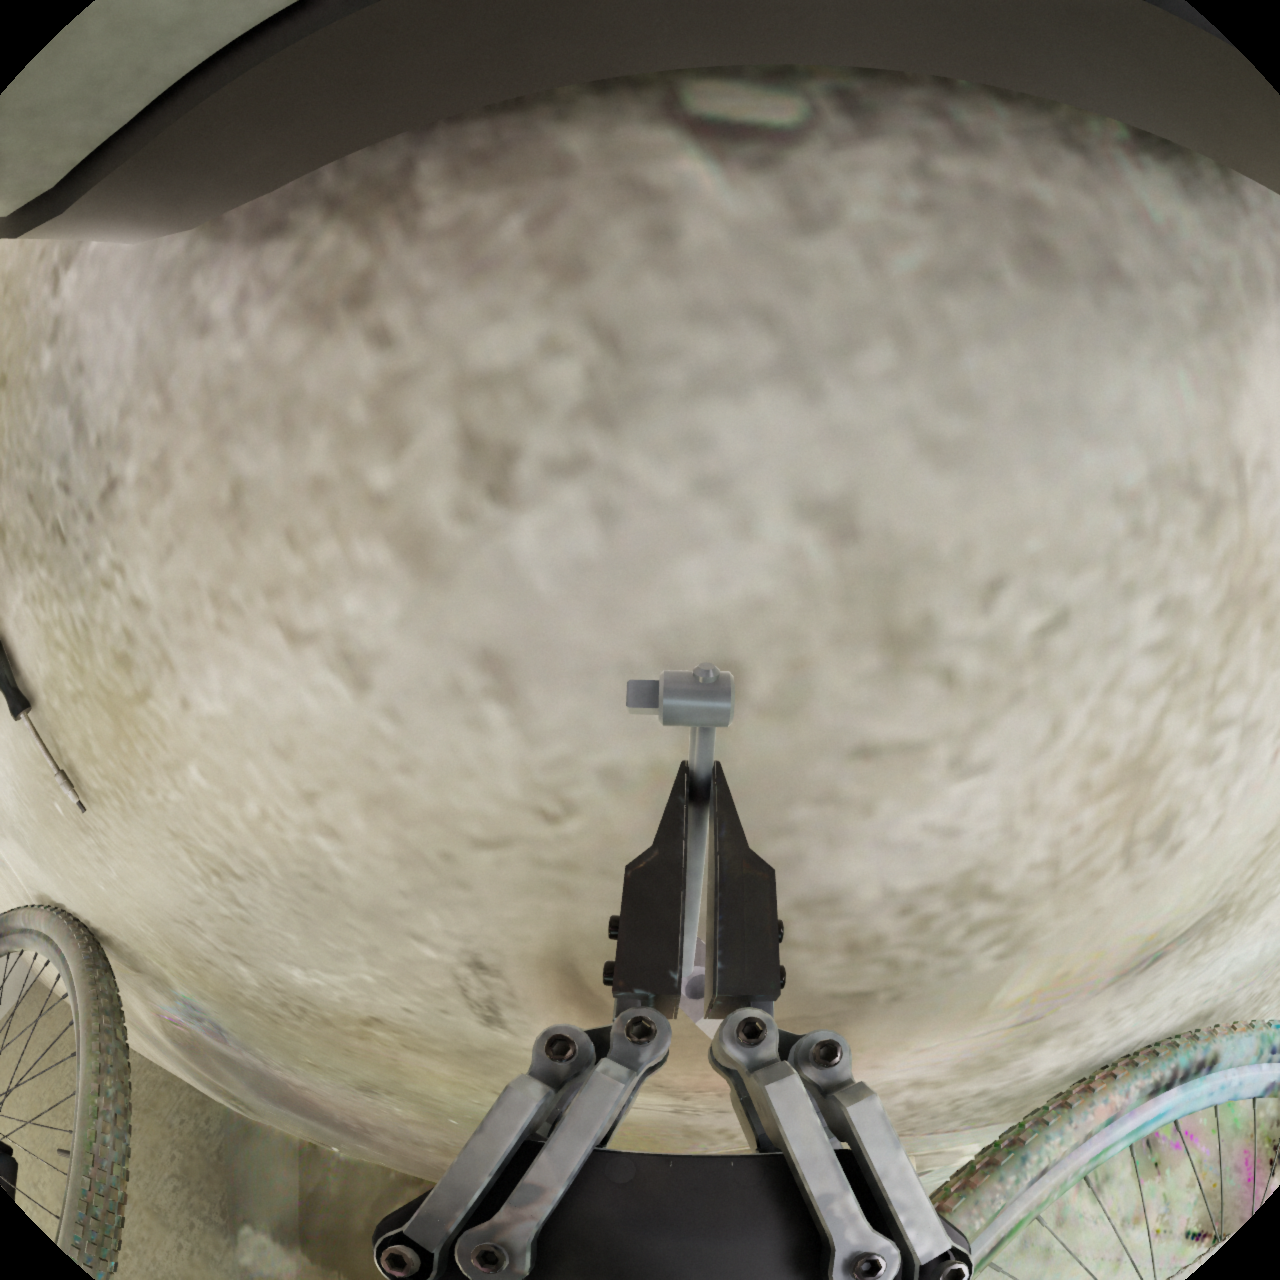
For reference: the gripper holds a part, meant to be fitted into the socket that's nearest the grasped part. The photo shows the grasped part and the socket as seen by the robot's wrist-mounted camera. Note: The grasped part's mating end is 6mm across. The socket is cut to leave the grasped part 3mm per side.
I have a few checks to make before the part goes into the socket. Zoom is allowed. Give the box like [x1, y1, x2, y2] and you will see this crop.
[620, 920, 730, 1030]
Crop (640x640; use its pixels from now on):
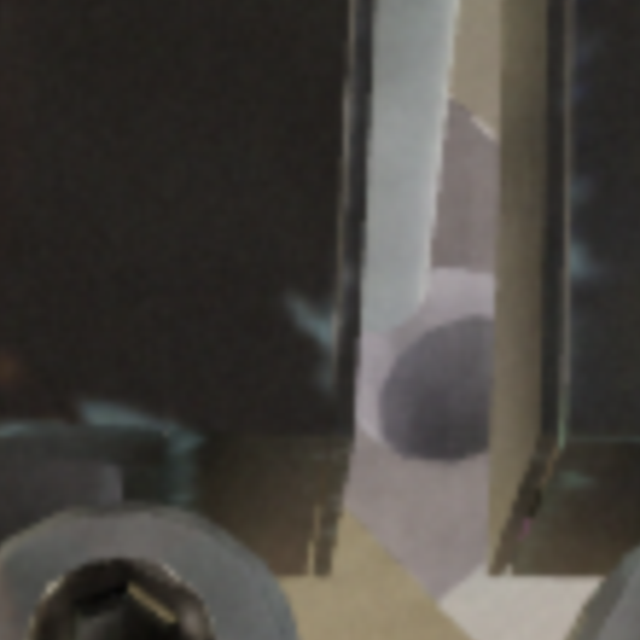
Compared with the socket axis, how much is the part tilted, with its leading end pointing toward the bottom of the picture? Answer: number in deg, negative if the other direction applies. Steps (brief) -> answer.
Leading end at (370, 300)
20 mm back along its center line: (389, 97)
If it were straight, that would be at (293, 199)
The difference has a component of 101.8 px toward the top of the picture
At about 17.48 px/mm, that's 101.8 / 17.48 = 5.8 mm
Its rear end leans asin(5.8 / 20) = 17° that way, so its leading end points toward the bottom of the picture
Final answer: 17
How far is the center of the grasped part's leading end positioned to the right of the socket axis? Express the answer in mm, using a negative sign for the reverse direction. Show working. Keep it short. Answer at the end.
Leading end at (370, 300), socket at (445, 364)
Gap along the axis ≈ 2.3 mm
Pushed straight in, it lands at (378, 311)
Its miss has a component of 64.7 px to the left
Scale that way ≈ 17.51 px/mm
Offset = 64.7 / 17.51 = 3.7 mm
Final answer: -3.7
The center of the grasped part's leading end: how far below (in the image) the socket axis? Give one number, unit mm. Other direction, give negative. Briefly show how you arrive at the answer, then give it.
Leading end at (370, 300), socket at (445, 364)
Gap along the axis ≈ 2.3 mm
Pushed straight in, it lands at (378, 311)
Its miss has a component of 59.7 px toward the top of the picture
Scale that way ≈ 16.13 px/mm
Offset = 59.7 / 16.13 = 3.7 mm
Final answer: -3.7
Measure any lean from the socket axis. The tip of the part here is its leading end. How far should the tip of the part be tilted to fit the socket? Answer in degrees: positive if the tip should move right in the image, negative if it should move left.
+14°
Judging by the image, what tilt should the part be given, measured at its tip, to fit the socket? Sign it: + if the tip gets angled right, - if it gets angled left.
14°
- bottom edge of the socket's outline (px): (449, 462)
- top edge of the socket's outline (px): (440, 267)
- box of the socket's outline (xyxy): [342, 268, 549, 461]
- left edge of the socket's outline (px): (340, 374)
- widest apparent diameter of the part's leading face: 106 px
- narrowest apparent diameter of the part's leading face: 82 px
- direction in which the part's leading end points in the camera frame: [0.00, 0.92, 0.40]
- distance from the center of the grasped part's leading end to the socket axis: 5.2 mm
